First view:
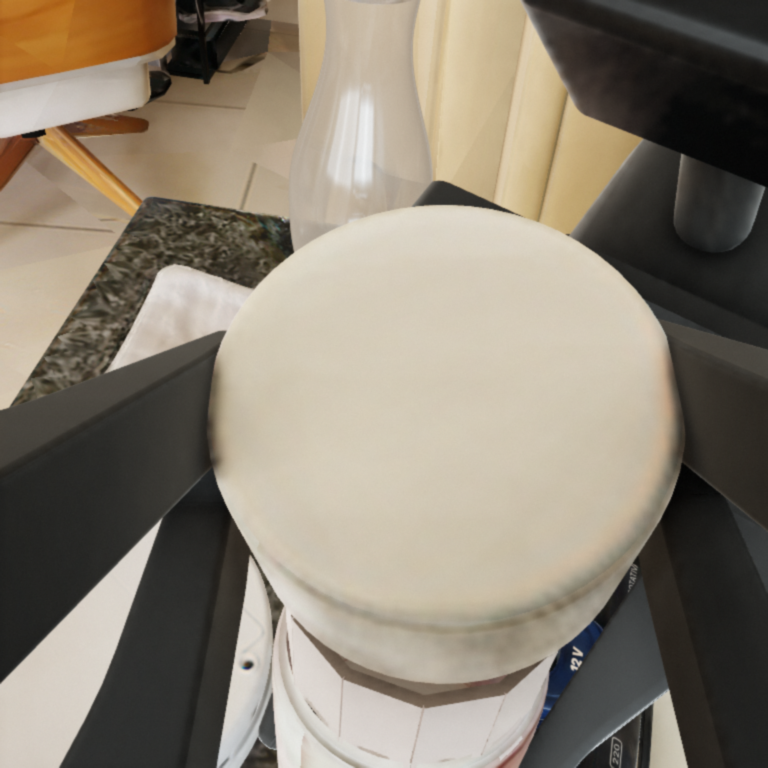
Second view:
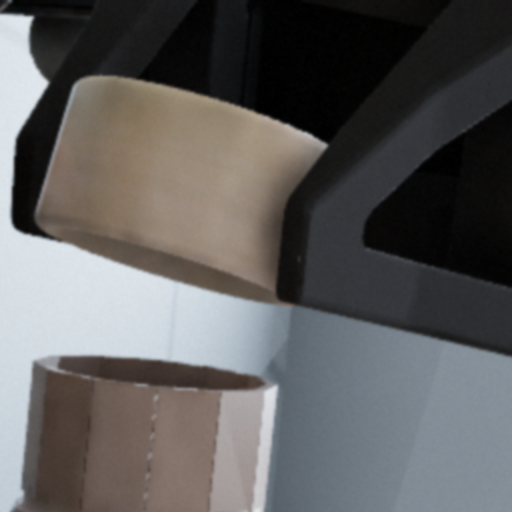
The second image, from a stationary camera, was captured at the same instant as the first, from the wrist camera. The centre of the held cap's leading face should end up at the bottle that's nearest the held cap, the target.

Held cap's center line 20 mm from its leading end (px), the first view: (442, 395)
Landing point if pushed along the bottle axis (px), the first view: (426, 561)

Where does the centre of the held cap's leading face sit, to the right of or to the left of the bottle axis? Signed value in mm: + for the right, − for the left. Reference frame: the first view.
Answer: 0

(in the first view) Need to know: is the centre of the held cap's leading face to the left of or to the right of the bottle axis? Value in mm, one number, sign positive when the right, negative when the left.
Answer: 0
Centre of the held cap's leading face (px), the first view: (440, 487)
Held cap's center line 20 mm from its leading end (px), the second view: (209, 131)
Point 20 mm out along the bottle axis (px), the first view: (450, 456)
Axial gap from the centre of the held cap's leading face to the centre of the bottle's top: 15 mm

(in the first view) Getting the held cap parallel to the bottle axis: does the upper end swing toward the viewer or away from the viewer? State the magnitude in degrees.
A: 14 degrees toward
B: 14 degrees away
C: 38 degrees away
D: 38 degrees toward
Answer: B

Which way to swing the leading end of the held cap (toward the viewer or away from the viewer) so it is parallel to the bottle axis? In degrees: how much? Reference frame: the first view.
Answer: Toward, 14 degrees
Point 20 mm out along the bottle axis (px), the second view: (168, 229)
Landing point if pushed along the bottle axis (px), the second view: (158, 372)
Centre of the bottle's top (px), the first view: (429, 561)
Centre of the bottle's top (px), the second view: (155, 371)
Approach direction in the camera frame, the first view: [-0.07, 0.68, 0.73]
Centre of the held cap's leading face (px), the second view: (167, 267)
